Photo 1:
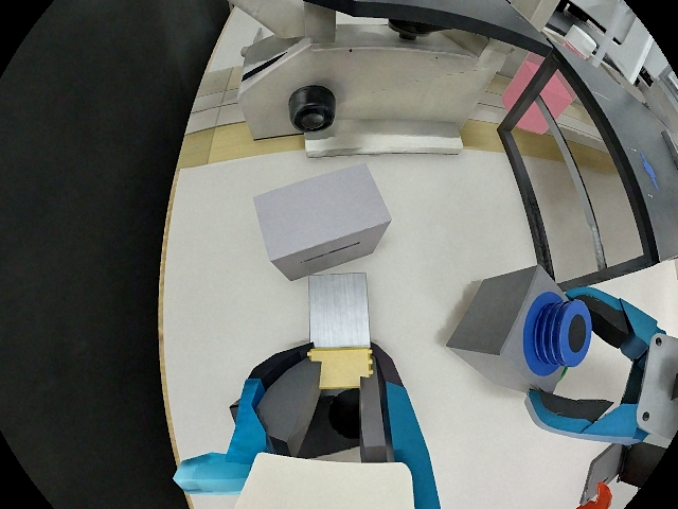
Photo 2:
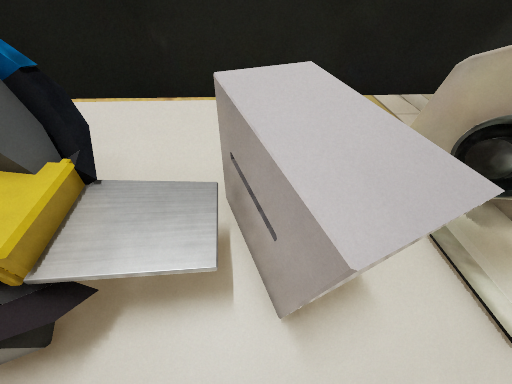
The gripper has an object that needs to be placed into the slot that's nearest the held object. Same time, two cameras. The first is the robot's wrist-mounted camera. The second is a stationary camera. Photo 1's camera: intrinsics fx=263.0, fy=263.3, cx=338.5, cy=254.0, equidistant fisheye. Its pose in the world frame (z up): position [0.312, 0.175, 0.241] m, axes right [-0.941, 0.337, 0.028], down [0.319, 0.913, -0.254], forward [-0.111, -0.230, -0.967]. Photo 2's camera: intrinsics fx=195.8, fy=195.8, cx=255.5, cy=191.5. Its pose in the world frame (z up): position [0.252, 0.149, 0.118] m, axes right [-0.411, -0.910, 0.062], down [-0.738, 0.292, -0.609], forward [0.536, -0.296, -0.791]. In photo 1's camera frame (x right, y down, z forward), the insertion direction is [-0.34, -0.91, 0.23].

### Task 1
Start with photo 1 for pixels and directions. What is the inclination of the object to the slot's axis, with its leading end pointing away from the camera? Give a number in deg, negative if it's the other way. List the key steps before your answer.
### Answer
If it were straight, the object would be seen about 81° from end-on
It's seen about 74° from end-on
Its back end leans 81 - 74 = 7° closer to the camera, so its leading end points farther from the camera
Answer: 7
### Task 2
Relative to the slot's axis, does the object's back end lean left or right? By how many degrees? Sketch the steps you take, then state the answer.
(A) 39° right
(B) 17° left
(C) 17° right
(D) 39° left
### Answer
Leading end at (337, 273)
50 mm back along its center line: (339, 340)
If it were straight, that would be at (359, 335)
The difference has a component of 19.9 px left
At about 1.36 px/mm, that's 19.9 / 1.36 = 14.6 mm
Its back end leans asin(14.6 / 50) = 17° that way, so its leading end points right
Answer: B
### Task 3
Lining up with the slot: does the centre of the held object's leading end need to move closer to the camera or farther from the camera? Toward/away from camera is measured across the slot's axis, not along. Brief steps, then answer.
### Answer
Photo 1: leading end at (337, 273), slot at (330, 252)
Photo 2: leading end at (218, 218), slot at (249, 190)
Let g be the gap along the axis, d the offset away from photo 1's camera, and s the offset to the right in photo 1
s ≈ -0.7 mm
In photo 1 it looks 17.1 mm out along the axis: 0.97 g + 0.25 d = 17.1
In photo 2 it looks 7.5 mm across the axis (down is positive): 0.64 d + 0.77 s = 7.5
Solving: g = 14.4 mm, d = 12.6 mm
Answer: closer
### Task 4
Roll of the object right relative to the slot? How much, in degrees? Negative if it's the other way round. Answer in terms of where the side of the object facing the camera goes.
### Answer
-4
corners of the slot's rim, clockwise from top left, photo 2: (230, 150), (277, 237), (275, 243), (230, 158)
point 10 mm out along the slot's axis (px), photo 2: (226, 198)
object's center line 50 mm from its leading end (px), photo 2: (83, 221)
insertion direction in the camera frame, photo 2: [0.91, -0.29, 0.30]
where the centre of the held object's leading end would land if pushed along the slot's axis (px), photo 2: (249, 208)
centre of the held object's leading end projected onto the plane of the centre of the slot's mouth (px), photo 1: (331, 256)
